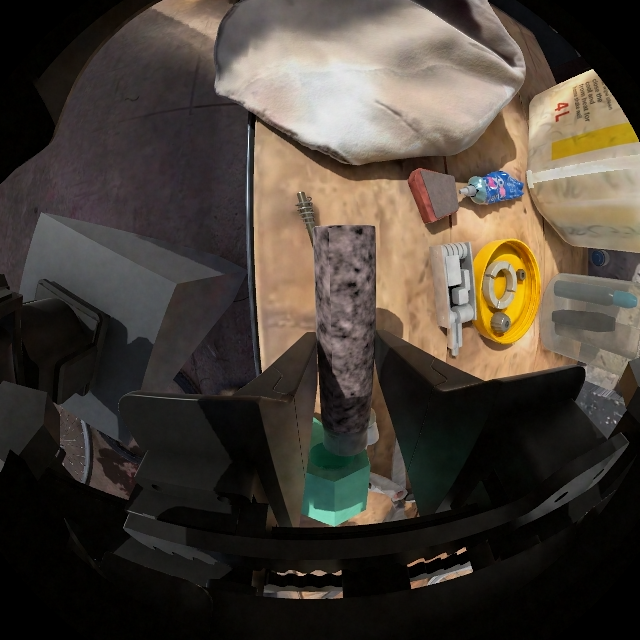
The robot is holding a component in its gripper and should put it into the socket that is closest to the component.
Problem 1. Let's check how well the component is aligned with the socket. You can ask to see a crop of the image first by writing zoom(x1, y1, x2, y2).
zoom(220, 280, 450, 510)
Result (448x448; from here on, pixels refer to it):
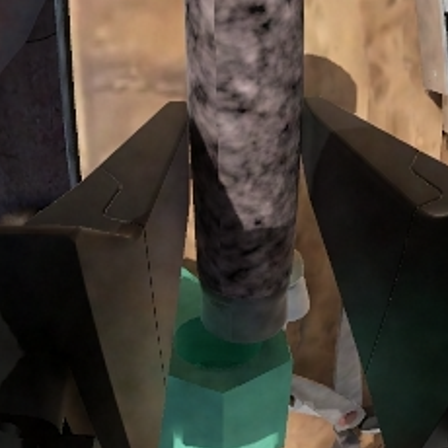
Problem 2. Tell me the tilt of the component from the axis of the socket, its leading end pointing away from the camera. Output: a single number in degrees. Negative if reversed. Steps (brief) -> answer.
Leading end at (243, 315)
50 mm back along its center line: (244, 139)
If it were straight, that would be at (244, 130)
The difference has a component of 7.6 px towards the camera
At about 1.42 px/mm, that's 7.6 / 1.42 = 5.4 mm
Its back end leans asin(5.4 / 50) = 6° that way, so its leading end points away from the camera
Answer: 6
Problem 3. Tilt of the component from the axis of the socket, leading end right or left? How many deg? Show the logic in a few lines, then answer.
Leading end at (243, 315)
50 mm back along its center line: (244, 139)
If it were straight, that would be at (244, 130)
The difference has a component of 0.9 px left
At about 4.64 px/mm, that's 0.9 / 4.64 = 0.2 mm
Its back end leans asin(0.2 / 50) = 0° that way
Answer: 0 degrees
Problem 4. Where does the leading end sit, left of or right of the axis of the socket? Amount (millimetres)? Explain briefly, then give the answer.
Leading end at (243, 315), socket at (217, 339)
Gap along the axis ≈ 8.3 mm
Pushed straight in, it lands at (243, 339)
Its miss has a component of 25.9 px right
Scale that way ≈ 3.8 px/mm
Offset = 25.9 / 3.8 = 6.8 mm
Answer: Right, 6.8 mm
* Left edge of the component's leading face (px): (199, 315)
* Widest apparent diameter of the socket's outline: 89 px
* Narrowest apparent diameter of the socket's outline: 55 px
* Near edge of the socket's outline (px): (216, 369)
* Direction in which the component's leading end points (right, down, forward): [0.04, 0.95, 0.30]
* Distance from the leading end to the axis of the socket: 6.8 mm
